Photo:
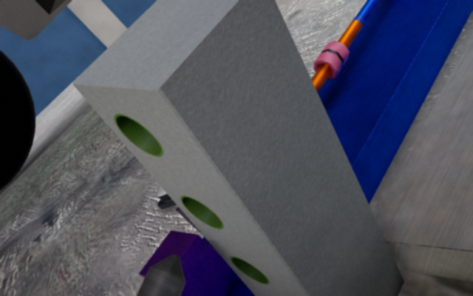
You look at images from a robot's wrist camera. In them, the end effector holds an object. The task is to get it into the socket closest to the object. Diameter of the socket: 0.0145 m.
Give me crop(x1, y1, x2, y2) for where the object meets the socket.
crop(120, 166, 250, 296)
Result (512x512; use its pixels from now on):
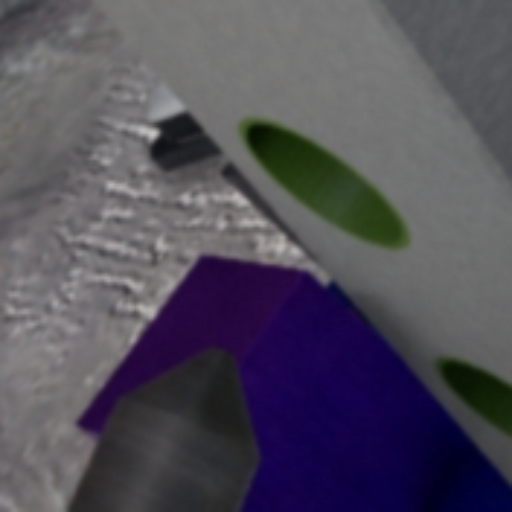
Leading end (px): (222, 352)
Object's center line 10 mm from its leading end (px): (168, 475)
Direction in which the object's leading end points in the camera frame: [0.36, -0.85, 0.39]
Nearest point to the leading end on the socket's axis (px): (223, 322)
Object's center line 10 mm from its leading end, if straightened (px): (144, 460)
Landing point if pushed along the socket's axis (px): (316, 220)
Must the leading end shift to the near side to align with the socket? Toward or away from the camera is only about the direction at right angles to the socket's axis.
Yes
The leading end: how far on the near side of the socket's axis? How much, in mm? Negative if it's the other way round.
-10
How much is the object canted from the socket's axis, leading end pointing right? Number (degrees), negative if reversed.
-13
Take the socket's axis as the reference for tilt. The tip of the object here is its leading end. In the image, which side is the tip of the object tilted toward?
Left
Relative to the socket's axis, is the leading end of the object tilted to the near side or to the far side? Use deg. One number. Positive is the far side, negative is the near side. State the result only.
-2
